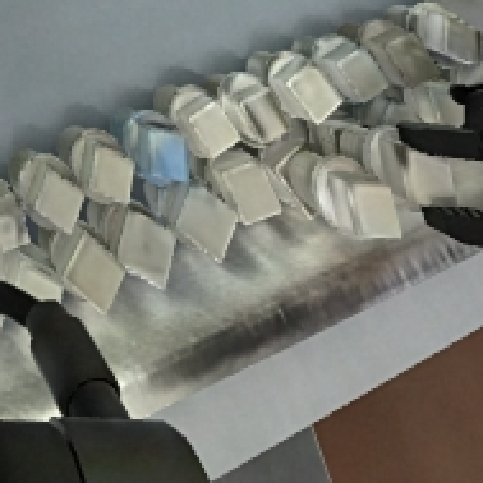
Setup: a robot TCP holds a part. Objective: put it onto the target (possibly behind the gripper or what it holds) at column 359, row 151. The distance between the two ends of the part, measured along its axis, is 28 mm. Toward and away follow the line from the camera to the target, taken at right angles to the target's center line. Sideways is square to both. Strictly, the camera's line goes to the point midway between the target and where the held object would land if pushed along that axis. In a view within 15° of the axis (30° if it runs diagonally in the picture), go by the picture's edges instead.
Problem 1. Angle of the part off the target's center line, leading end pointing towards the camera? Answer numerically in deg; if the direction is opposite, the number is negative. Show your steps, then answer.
Leading end at (361, 152)
20 mm back along its center line: (408, 170)
If it were straight, that would be at (408, 172)
The difference has a component of 0.8 px closer to the camera
At about 2.8 px/mm, that's 0.8 / 2.8 = 0.3 mm
Its rear end leans asin(0.3 / 20) = 1° that way, so its leading end points farther from the camera
So: -1
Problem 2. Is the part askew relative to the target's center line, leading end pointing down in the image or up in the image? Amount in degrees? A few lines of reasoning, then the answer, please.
Leading end at (361, 152)
20 mm back along its center line: (408, 170)
If it were straight, that would be at (408, 172)
The difference has a component of 1.4 px up in the image
At about 2.89 px/mm, that's 1.4 / 2.89 = 0.5 mm
Its rear end leans asin(0.5 / 20) = 1° that way, so its leading end points down in the image
So: 1° down
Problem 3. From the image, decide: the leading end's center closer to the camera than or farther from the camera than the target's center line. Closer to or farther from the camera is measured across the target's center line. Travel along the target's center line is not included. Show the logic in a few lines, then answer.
Leading end at (361, 152), target at (359, 151)
Gap along the axis ≈ 3.5 mm
Pushed straight on, it lands at (353, 149)
Its miss has a component of 5.9 px closer to the camera
Scale that way ≈ 2.57 px/mm
Offset = 5.9 / 2.57 = 2.3 mm
So: Closer
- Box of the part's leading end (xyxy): [337, 125, 385, 181]
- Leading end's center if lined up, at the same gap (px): (367, 154)
